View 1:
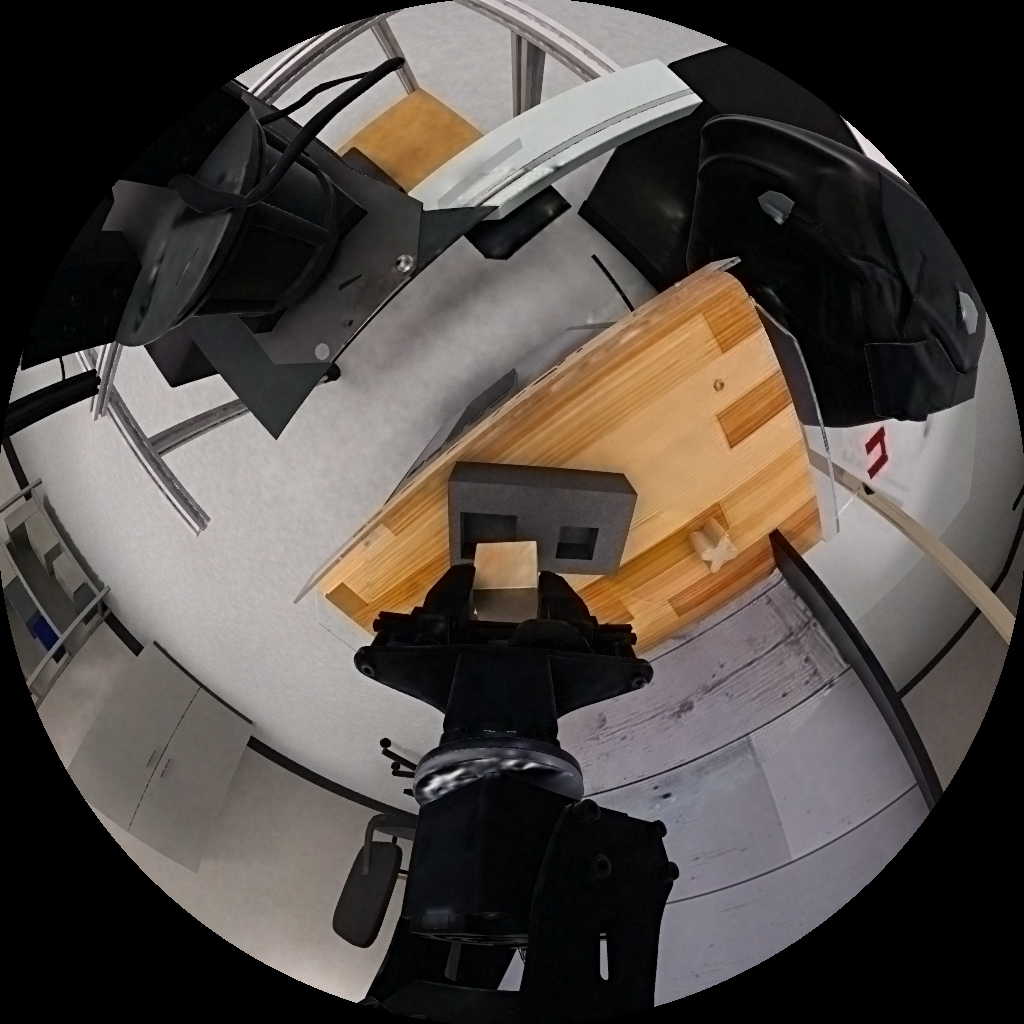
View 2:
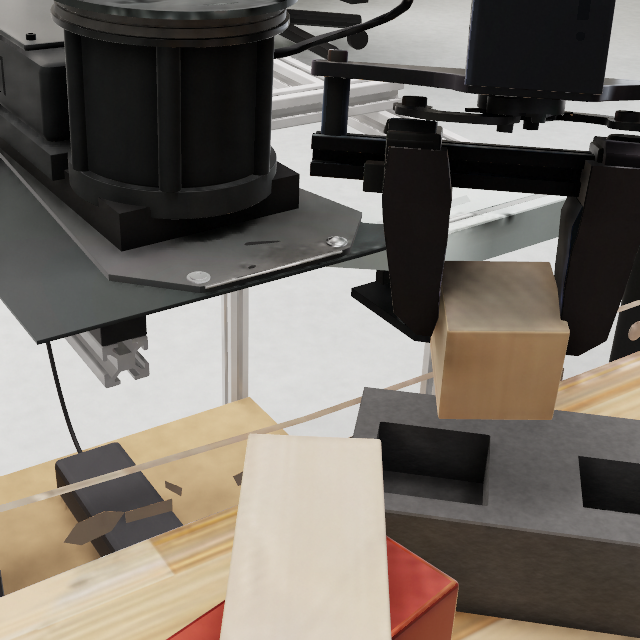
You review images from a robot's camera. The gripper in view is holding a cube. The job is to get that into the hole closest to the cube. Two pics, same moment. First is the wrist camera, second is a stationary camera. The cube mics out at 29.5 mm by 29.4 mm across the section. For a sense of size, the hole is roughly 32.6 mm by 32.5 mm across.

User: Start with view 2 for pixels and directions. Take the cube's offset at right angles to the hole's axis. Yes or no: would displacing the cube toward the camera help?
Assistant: Yes

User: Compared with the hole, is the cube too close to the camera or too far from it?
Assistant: Too far

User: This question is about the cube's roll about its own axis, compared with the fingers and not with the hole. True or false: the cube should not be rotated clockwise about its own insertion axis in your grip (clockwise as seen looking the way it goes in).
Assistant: False

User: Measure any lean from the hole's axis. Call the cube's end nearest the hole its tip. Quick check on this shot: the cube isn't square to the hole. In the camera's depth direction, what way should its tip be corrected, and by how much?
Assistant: Toward the camera, 10°

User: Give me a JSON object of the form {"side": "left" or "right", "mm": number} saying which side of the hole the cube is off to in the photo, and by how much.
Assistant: {"side": "right", "mm": 12.7}

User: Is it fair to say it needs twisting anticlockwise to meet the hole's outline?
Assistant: No
